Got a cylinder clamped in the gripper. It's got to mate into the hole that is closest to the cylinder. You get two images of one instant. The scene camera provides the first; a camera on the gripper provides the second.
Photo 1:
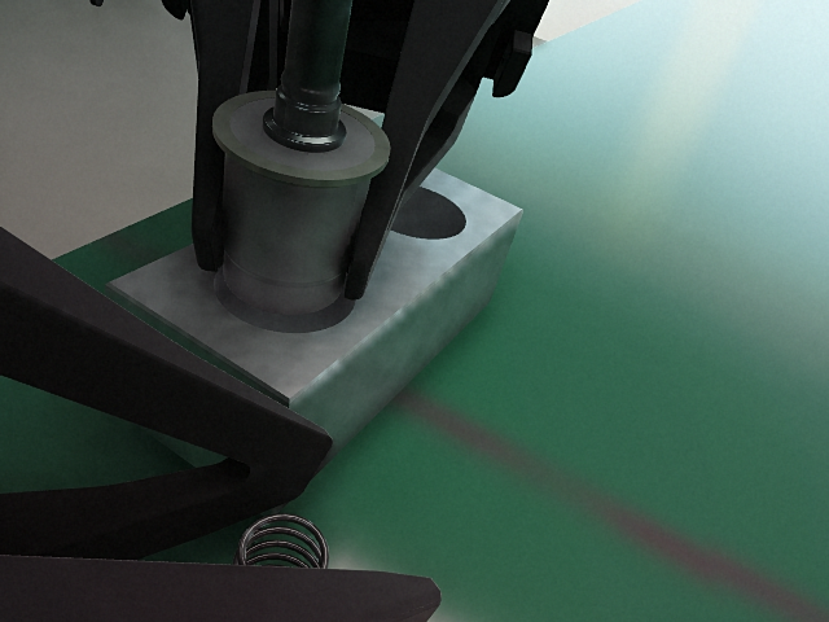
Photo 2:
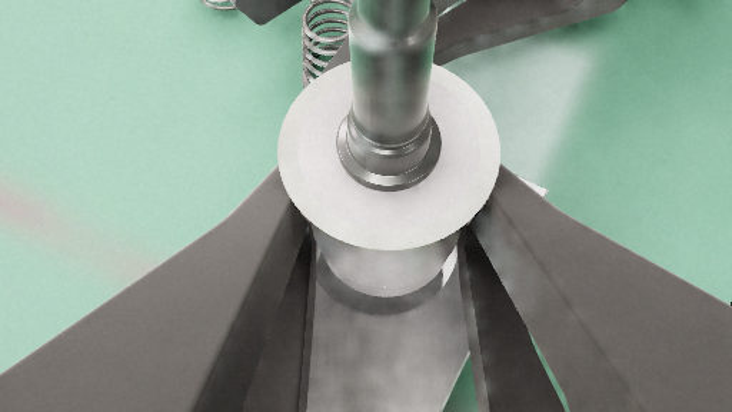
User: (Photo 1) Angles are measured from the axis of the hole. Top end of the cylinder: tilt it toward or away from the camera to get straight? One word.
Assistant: away

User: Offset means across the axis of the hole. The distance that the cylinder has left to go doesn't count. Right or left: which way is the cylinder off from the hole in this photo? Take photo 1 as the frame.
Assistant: It's off to the left.

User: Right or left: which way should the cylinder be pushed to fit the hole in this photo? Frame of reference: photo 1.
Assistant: It should be pushed to the right.

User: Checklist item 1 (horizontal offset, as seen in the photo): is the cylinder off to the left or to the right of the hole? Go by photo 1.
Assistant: Left
